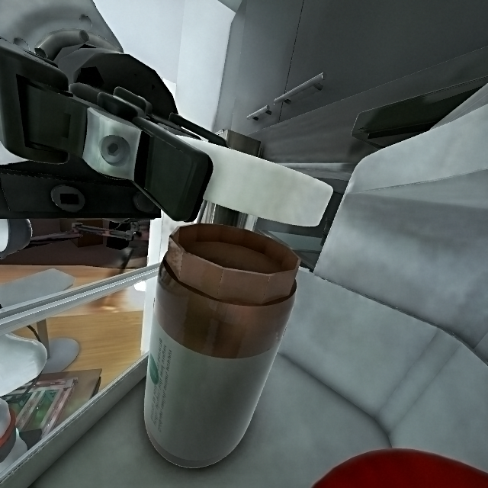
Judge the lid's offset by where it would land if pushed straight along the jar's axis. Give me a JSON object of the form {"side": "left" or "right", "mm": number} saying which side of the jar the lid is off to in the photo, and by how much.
{"side": "left", "mm": 2}
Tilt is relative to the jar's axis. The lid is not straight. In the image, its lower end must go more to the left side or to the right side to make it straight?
right
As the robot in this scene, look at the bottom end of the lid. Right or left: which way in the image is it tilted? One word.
left
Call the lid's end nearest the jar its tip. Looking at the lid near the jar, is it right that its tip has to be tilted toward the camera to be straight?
Yes
